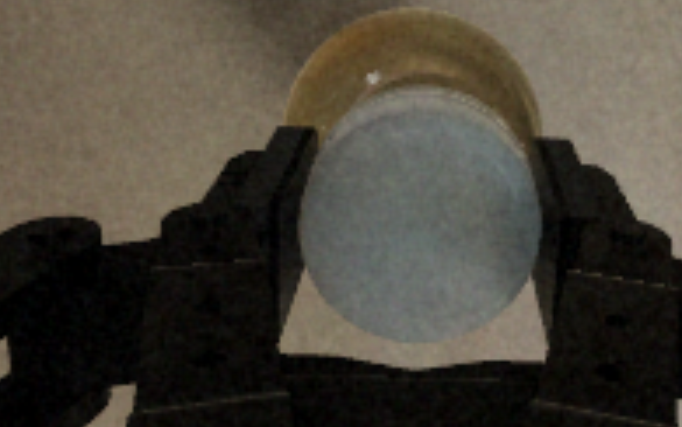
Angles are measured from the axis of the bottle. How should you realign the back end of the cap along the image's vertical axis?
Tilt it up
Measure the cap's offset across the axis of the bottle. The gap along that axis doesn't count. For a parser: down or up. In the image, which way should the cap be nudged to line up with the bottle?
up
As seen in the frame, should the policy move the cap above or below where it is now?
Above
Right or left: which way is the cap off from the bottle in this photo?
It's off to the left.
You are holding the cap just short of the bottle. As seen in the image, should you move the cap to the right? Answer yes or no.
Yes
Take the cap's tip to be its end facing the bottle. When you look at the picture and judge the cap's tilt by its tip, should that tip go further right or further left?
The tip should go further left.
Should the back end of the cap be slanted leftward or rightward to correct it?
It should be slanted rightward.
